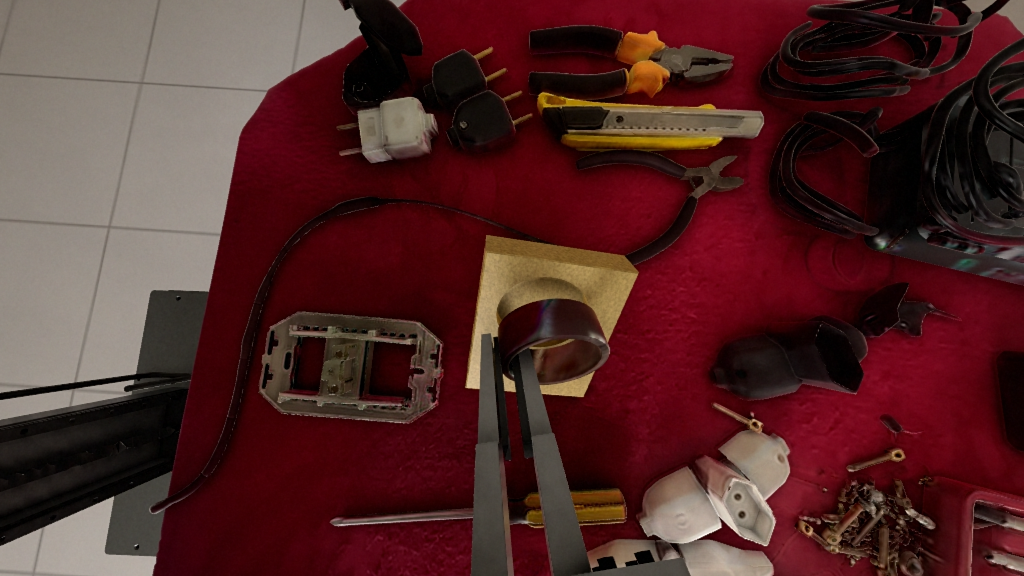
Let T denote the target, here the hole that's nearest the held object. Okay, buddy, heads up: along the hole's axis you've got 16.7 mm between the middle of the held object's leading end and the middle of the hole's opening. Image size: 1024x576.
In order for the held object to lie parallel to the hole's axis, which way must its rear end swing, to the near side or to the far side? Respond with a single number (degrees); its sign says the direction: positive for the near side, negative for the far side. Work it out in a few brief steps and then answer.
Leading end at (547, 328)
10 mm back along its center line: (552, 348)
If it were straight, that would be at (551, 343)
The difference has a component of 5.2 px to the far side
At about 1.78 px/mm, that's 5.2 / 1.78 = 2.9 mm
Its rear end leans asin(2.9 / 10) = 17° that way, so its leading end points to the near side
So: +17
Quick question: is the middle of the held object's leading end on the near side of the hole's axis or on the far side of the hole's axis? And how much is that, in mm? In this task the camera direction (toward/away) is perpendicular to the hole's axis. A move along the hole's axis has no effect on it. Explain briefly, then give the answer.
Leading end at (547, 328), hole at (542, 314)
Gap along the axis ≈ 16.7 mm
Pushed straight in, it lands at (542, 307)
Its miss has a component of 7.6 px to the near side
Scale that way ≈ 1.63 px/mm
Offset = 7.6 / 1.63 = 4.7 mm
So: Near side, 4.7 mm
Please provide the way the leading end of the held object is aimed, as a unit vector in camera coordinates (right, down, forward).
[-0.12, -0.74, 0.66]
